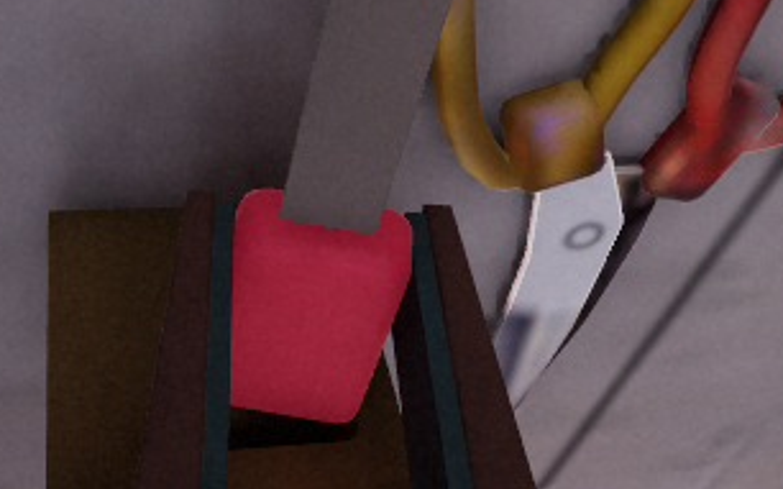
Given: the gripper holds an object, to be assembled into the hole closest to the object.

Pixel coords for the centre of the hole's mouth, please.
[279, 413]
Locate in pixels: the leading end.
[284, 390]
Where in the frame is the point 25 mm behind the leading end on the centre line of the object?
[300, 328]
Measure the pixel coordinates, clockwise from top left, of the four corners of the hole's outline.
[199, 387], [346, 377], [361, 439], [206, 452]
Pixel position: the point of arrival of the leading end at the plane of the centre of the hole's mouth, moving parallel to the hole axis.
[283, 394]
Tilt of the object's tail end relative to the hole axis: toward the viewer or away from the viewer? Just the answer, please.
Toward
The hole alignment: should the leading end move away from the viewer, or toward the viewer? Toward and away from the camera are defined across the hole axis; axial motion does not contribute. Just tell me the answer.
Toward
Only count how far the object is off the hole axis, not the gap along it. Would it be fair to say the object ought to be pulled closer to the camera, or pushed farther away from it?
pulled
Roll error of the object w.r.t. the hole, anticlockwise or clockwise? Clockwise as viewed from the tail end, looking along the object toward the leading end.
Clockwise
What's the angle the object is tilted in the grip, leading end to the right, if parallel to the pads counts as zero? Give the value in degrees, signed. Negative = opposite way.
-1
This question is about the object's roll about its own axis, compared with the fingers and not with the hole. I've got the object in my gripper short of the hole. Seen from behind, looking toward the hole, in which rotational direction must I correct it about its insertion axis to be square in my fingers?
Counter-clockwise
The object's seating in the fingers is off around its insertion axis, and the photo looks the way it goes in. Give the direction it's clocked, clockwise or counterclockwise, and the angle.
clockwise, 6°
